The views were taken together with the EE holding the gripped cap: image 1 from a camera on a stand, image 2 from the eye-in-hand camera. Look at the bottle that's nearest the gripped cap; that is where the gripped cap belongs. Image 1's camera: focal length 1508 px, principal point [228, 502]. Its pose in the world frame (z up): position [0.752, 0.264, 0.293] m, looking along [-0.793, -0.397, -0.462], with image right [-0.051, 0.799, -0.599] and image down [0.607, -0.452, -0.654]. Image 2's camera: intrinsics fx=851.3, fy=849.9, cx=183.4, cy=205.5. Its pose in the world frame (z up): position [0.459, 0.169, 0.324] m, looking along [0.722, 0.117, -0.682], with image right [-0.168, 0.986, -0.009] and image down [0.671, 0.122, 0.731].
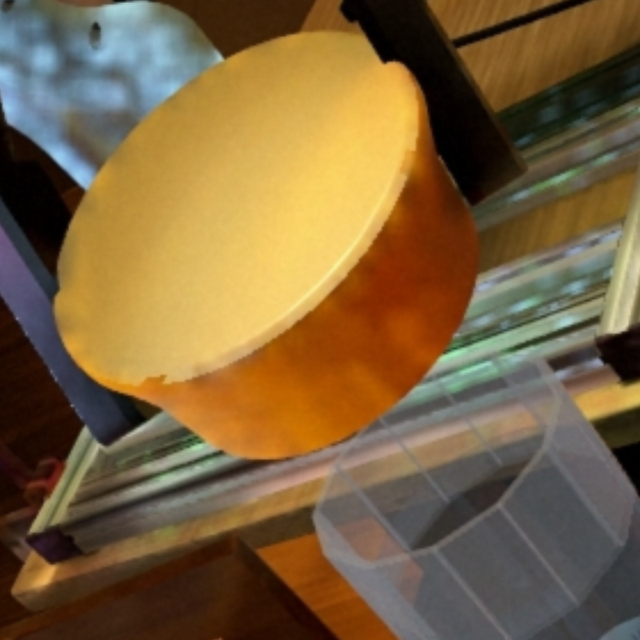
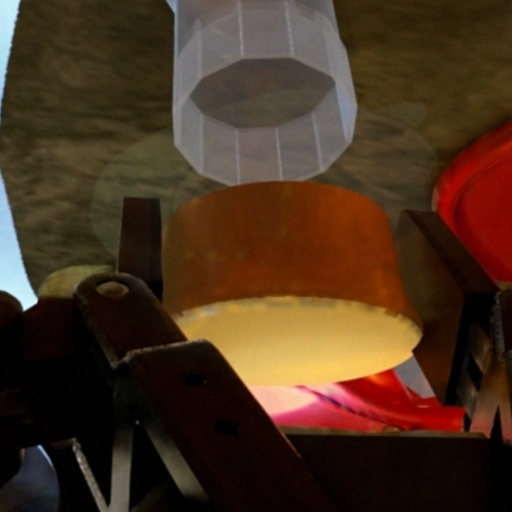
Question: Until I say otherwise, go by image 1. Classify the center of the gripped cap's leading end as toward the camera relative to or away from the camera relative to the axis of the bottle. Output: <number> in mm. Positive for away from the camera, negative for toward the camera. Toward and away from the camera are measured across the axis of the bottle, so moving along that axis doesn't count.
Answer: -3.5
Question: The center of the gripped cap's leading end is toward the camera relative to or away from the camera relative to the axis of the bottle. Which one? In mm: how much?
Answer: 3.5 mm toward
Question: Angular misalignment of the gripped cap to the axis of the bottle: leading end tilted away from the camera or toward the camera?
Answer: away
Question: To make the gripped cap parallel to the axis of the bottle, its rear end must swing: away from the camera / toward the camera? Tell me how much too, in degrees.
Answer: 15° away
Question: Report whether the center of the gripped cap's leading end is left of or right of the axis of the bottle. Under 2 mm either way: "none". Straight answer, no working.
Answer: none
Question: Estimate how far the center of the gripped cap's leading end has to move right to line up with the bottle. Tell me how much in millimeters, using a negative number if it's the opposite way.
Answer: -0.3
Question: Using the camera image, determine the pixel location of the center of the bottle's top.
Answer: [433, 453]
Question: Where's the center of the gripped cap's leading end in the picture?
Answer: [321, 310]
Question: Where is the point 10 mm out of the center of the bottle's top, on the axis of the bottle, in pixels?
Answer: [393, 405]
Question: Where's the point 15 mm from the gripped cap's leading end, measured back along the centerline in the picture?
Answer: [257, 240]
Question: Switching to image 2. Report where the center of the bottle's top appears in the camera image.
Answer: [264, 125]
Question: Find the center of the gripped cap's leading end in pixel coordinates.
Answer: [275, 235]
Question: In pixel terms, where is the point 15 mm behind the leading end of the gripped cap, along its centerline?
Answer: [278, 305]
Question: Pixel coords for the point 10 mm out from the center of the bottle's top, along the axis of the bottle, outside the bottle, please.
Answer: [267, 156]
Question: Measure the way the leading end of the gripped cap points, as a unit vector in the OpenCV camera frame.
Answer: [0.01, -0.88, 0.47]
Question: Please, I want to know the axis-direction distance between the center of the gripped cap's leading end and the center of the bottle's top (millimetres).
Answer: 29.4
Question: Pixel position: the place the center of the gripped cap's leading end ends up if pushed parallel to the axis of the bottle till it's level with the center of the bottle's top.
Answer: [267, 136]
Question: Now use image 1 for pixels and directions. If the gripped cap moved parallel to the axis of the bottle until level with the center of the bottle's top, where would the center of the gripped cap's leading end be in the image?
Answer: [442, 462]
